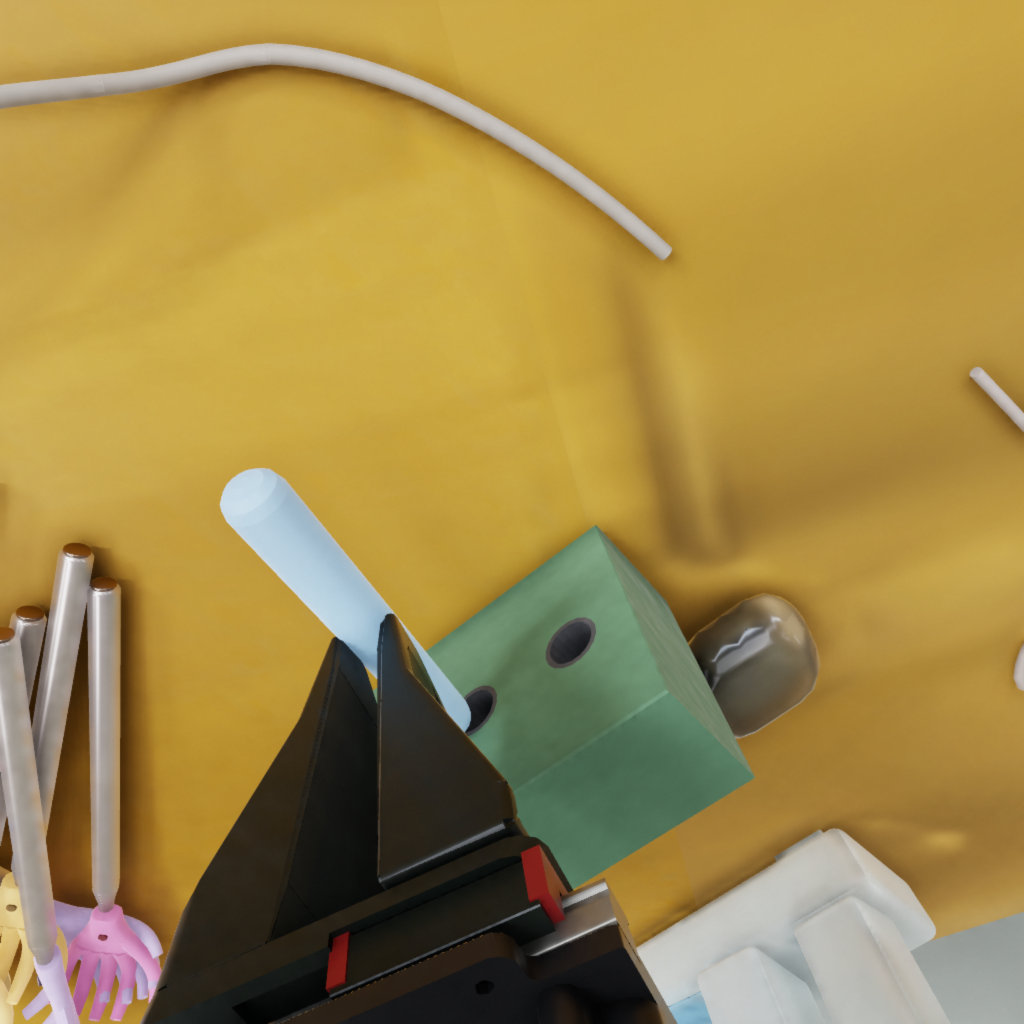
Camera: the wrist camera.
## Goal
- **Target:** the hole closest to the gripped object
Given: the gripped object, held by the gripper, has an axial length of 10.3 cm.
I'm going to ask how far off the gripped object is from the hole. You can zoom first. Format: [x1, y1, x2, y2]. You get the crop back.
[370, 670, 510, 810]
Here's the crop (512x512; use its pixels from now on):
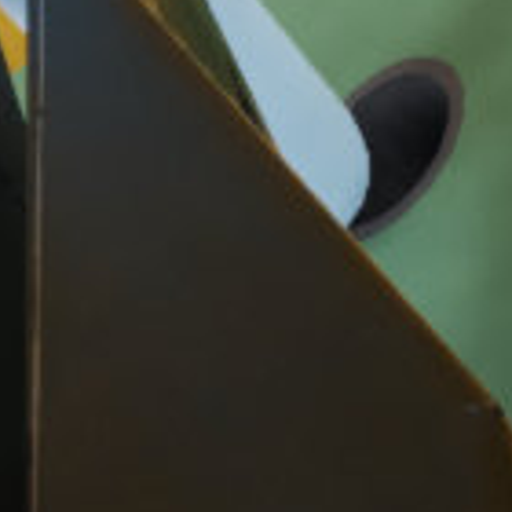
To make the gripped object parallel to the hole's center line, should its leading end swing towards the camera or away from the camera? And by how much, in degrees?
Towards, 21°
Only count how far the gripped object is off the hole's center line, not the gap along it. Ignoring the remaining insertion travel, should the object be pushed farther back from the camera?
Yes.
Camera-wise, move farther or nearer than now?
Farther
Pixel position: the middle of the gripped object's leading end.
(300, 191)
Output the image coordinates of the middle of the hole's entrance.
(379, 149)
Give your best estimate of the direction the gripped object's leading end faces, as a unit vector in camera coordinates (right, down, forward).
[0.33, 0.63, 0.71]
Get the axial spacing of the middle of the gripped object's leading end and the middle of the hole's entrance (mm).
5.4 mm
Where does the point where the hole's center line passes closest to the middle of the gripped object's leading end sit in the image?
(334, 113)
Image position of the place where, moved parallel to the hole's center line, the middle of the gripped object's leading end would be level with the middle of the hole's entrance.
(345, 226)
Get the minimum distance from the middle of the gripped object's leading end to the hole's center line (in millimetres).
6.8 mm
